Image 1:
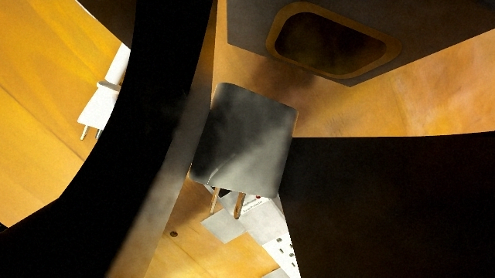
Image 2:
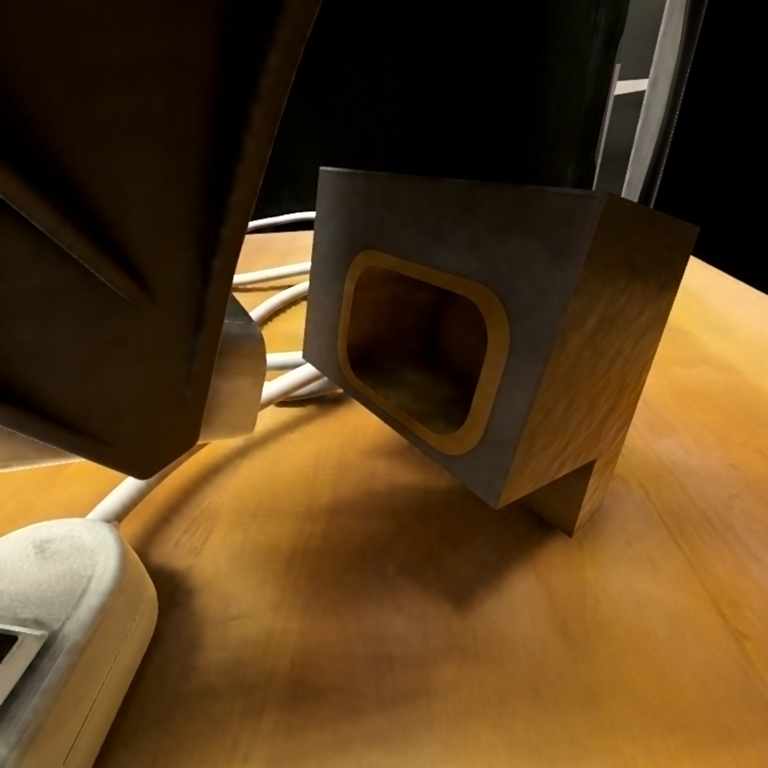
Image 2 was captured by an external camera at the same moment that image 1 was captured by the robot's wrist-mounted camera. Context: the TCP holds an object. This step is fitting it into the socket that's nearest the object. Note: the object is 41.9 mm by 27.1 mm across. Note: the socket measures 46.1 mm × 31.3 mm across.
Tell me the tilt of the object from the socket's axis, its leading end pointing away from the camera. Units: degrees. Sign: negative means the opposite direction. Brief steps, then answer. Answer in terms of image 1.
If it were straight, the object would be seen about 76° from end-on
It's seen about 72° from end-on
Its rear end leans 76 - 72 = 4° closer to the camera, so its leading end points farther from the camera
=> +4
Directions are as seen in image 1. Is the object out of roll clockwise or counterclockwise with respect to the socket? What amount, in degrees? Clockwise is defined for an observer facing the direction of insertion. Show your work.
Across its leading end, its midline runs from (215, 88) to (290, 117)
Matched to the socket, that would run from (215, 90) to (292, 116)
So it's rolled about 8° clockwise
=> 8 degrees clockwise
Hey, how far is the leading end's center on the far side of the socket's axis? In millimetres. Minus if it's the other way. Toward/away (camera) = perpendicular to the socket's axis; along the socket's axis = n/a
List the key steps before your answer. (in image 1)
Image 1: leading end at (255, 103), socket at (323, 50)
Image 2: leading end at (228, 351), socket at (403, 345)
Let g be the gap along the axis, d the offset away from image 1's camera, and s the offset to the right in image 1
s ≈ -25.2 mm
In image 1 it looks 25.3 mm out along the axis: 0.82 g + 0.56 d + 0.09 s = 25.3
In image 2 it looks -2.0 mm across the axis (down is positive): 0.99 d + 0.14 s = -2.0
Solving: g = 32.6 mm, d = 1.5 mm
=> +1.5
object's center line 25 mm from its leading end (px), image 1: (242, 150)
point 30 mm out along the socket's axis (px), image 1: (307, 109)
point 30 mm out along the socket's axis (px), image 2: (286, 355)
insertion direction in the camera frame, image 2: [0.78, -0.12, 0.62]
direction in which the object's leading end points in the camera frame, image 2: [0.77, -0.06, 0.63]
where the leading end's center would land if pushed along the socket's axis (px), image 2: (344, 342)
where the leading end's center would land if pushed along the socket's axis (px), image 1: (272, 43)
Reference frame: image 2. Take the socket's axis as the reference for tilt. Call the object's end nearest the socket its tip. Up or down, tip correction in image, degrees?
Up 4°
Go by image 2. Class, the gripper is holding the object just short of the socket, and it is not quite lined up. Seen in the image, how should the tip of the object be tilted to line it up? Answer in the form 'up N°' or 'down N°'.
up 4°
